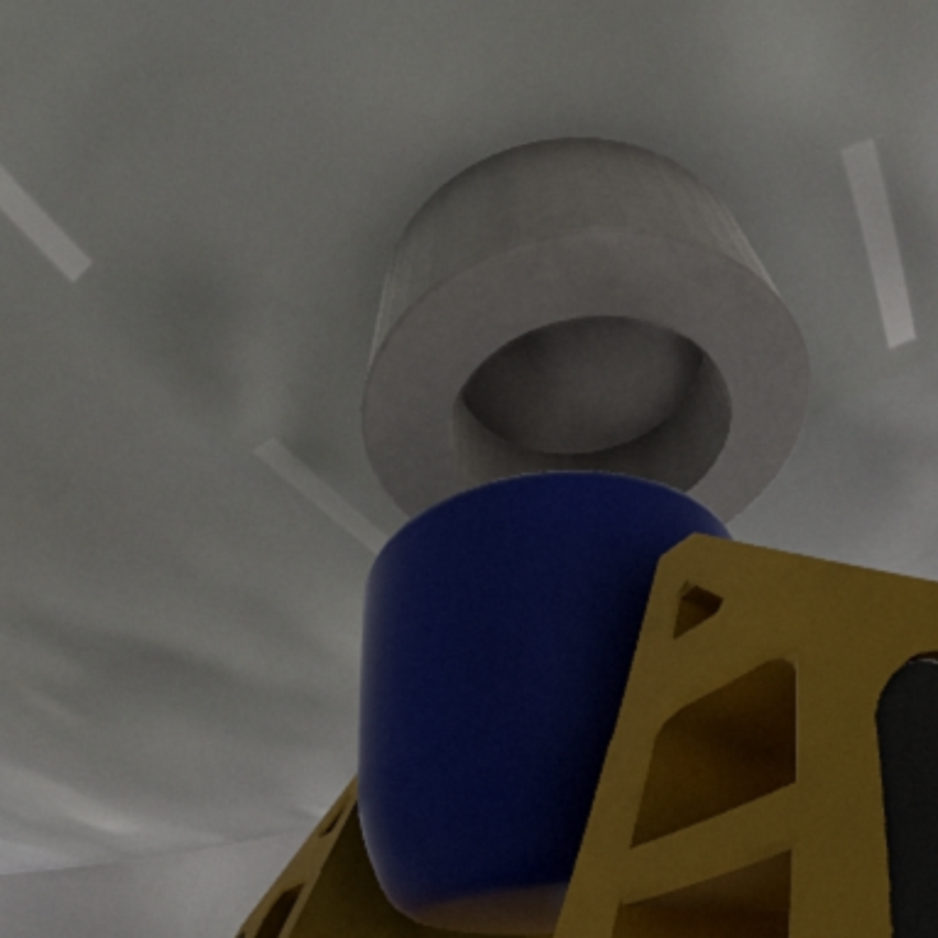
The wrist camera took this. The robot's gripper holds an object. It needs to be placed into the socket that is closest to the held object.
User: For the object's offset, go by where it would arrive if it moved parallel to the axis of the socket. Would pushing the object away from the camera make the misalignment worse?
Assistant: No

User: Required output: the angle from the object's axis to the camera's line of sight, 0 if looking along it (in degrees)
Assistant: 57°

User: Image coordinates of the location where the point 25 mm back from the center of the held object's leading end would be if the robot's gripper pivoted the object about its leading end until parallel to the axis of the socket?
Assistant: (575,783)

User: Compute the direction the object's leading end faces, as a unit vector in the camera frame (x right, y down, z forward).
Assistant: [-0.14, -0.70, 0.70]

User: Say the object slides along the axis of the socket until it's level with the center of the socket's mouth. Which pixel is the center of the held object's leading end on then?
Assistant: (534,404)

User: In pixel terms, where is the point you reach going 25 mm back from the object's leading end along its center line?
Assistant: (579,786)

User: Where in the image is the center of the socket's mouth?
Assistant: (592,435)

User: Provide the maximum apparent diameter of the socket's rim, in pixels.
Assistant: 284 px

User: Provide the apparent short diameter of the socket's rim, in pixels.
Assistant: 210 px

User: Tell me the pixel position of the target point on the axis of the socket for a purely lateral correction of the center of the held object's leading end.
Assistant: (623,611)

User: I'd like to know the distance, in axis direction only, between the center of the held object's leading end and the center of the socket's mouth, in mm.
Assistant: 33 mm

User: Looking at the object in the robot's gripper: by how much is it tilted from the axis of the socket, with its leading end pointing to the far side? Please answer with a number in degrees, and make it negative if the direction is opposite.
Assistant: -3
